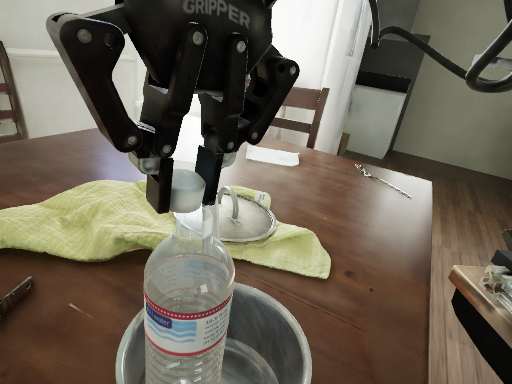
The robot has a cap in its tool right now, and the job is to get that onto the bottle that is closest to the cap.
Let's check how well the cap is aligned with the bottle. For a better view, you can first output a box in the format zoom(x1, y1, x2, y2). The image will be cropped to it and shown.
zoom(120, 140, 230, 250)
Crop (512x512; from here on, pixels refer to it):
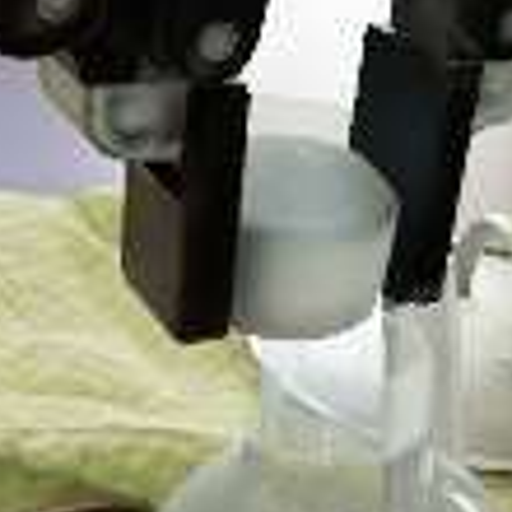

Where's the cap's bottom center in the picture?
(277, 277)

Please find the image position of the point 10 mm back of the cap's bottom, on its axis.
(288, 220)

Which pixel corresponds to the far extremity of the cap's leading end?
(284, 221)

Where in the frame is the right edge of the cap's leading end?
(380, 292)

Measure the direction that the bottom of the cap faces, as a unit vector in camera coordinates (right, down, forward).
[-0.28, 0.81, 0.51]

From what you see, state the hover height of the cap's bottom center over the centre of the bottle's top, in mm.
6

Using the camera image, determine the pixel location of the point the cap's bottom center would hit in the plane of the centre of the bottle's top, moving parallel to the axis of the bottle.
(275, 315)

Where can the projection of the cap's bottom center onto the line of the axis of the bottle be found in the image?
(350, 307)

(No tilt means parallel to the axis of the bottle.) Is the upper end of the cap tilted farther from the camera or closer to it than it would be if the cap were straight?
closer

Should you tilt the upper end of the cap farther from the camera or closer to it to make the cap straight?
farther

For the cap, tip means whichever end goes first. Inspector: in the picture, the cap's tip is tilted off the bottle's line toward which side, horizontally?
Left

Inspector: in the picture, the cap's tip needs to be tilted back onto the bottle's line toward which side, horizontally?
Right

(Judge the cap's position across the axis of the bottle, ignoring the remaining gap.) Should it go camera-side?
Yes.

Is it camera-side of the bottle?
No.
